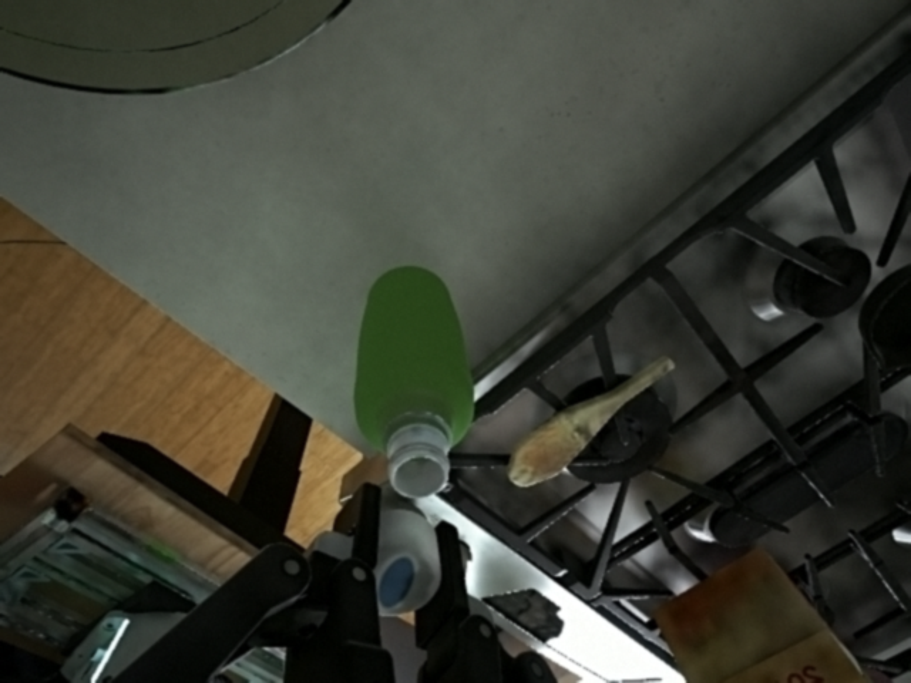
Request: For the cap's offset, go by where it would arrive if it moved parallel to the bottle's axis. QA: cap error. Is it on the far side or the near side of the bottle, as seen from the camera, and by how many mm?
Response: Near side, 6.8 mm

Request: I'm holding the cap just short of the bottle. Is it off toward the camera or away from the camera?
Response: It's off toward the camera.

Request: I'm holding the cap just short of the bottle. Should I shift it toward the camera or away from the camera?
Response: I should shift it away from the camera.

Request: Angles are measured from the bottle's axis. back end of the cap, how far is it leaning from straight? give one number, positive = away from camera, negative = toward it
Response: -8°

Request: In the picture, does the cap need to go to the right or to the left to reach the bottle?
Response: It needs to go to the right.
